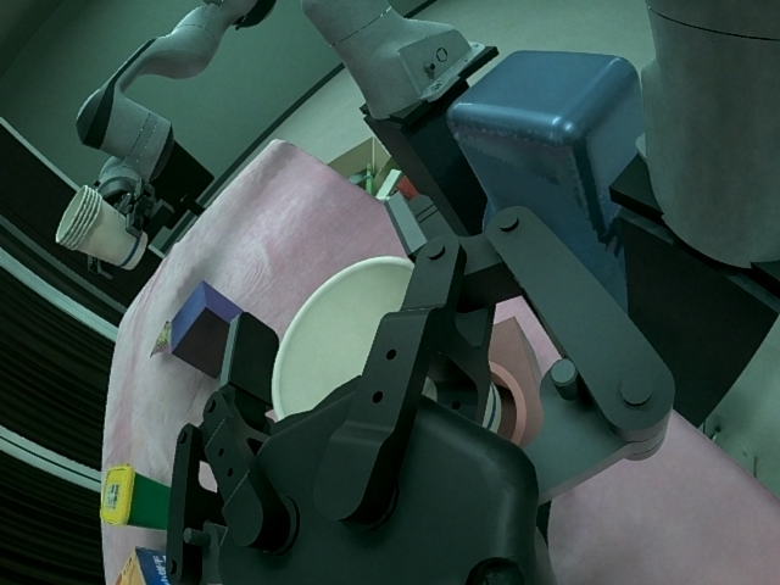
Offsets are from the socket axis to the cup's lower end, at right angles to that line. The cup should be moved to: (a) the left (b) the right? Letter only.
b
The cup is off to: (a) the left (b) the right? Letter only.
a
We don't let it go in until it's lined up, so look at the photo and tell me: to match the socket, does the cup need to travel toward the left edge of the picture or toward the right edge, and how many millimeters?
Toward the right edge, 2.3 mm
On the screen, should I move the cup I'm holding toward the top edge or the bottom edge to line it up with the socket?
bottom
